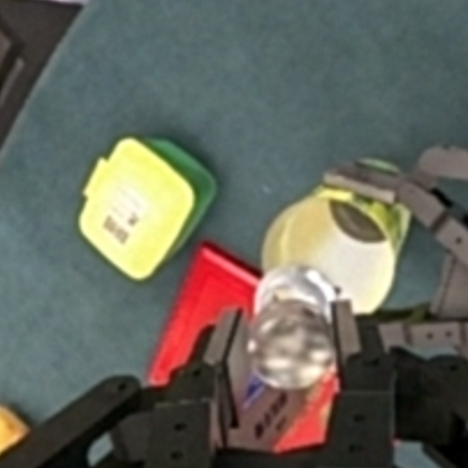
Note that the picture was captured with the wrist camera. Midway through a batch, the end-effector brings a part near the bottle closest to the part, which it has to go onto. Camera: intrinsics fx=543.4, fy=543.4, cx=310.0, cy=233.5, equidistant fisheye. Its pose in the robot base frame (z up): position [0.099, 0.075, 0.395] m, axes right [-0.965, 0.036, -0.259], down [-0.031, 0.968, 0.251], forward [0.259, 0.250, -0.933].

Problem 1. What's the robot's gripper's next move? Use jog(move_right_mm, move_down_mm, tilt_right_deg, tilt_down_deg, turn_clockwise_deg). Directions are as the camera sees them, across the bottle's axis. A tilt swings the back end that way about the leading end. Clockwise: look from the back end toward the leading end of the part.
jog(-4.9, -0.5, -16, -6, 0)

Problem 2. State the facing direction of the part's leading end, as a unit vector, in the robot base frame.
[0.27, -0.12, -0.96]

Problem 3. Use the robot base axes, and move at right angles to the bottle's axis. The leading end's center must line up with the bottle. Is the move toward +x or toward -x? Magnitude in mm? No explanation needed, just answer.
+x, 5 mm

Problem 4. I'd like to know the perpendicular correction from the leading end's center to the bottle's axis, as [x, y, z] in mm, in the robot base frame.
[4.9, -0.7, 0.0]

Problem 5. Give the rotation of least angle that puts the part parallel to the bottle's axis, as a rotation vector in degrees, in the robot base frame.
[7, 16, 0]

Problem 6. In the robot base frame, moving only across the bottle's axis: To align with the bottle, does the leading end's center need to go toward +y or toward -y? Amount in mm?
-y, 1 mm

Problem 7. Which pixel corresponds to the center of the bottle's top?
[287, 317]

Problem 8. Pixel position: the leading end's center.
[290, 335]

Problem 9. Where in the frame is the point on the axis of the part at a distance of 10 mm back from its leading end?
[290, 352]

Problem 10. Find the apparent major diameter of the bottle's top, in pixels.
70 px

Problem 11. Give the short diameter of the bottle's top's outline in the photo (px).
61 px

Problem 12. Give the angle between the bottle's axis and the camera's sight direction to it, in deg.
29°

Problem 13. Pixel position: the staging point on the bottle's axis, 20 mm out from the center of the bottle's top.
[269, 341]

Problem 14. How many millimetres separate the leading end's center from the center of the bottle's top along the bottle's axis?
13 mm

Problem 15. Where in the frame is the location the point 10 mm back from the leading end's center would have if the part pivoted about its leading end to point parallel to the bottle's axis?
[281, 348]

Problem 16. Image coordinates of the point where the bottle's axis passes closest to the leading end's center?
[276, 332]

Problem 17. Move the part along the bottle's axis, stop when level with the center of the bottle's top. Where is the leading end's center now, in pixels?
[301, 320]

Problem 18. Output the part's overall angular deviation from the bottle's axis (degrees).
17°
